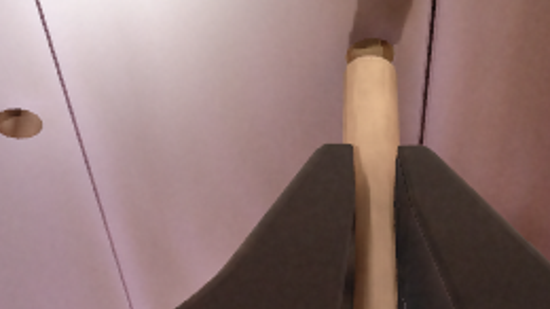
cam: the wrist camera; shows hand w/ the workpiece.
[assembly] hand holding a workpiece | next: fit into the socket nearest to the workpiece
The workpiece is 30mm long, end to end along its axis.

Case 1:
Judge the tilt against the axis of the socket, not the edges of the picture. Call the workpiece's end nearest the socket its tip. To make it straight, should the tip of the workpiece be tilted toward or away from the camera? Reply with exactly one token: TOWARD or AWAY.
AWAY
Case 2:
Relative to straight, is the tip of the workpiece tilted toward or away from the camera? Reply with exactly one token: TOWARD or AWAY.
TOWARD
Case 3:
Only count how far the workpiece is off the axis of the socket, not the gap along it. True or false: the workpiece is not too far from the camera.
True
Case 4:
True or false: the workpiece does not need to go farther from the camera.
False
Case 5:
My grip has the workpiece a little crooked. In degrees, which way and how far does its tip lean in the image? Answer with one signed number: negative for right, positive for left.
-6°
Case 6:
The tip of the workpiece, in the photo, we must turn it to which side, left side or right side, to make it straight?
left
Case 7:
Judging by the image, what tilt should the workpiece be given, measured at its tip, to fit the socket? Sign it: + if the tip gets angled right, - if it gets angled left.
-6°
